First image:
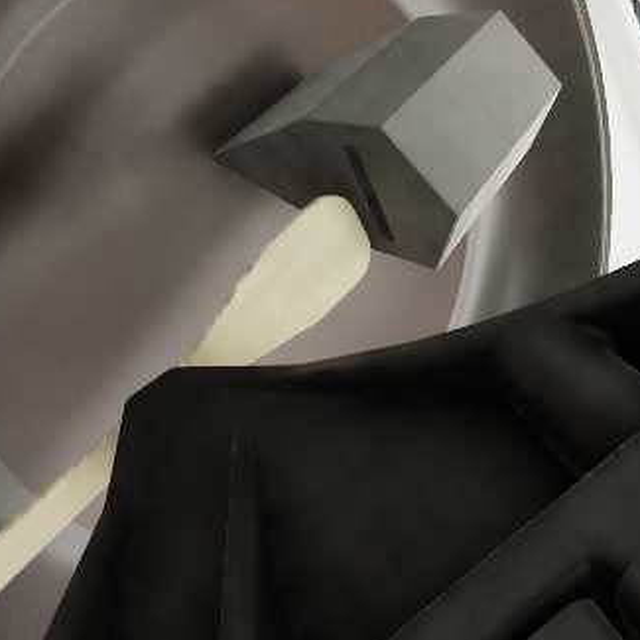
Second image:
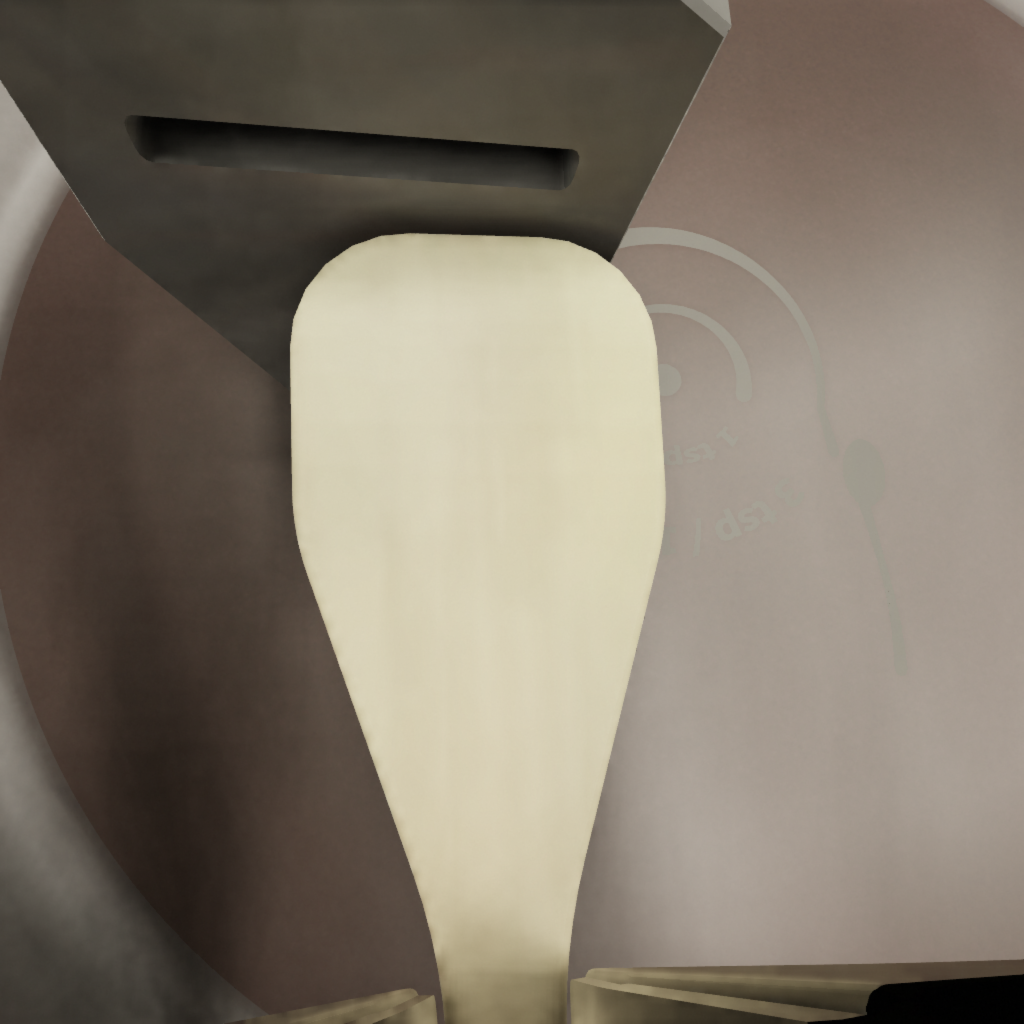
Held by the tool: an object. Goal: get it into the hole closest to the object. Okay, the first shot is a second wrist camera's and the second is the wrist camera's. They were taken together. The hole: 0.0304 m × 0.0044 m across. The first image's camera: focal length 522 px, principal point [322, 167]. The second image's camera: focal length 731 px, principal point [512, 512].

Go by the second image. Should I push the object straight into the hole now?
No. Swing the object's back end 8° closer to the camera, pivoting on its leading end. Shift the object 8 mm left and 6 mm closer to the camera. Then push it straight in.
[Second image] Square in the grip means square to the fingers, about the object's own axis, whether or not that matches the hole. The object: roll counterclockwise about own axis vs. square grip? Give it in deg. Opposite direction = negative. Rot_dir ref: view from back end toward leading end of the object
-6
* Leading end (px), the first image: [359, 222]
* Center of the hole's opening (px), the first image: [370, 195]
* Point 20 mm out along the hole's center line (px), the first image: [317, 252]
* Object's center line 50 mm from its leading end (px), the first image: [204, 368]
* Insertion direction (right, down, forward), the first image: [0.63, -0.61, 0.48]
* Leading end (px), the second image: [475, 238]
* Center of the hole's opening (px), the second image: [363, 155]
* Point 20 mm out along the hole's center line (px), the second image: [361, 427]
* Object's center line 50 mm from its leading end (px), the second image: [501, 904]
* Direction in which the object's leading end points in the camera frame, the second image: [-0.04, -0.99, 0.10]
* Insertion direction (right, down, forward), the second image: [-0.04, -0.97, 0.23]
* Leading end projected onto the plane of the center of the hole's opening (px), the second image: [474, 214]
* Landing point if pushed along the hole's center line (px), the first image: [364, 216]
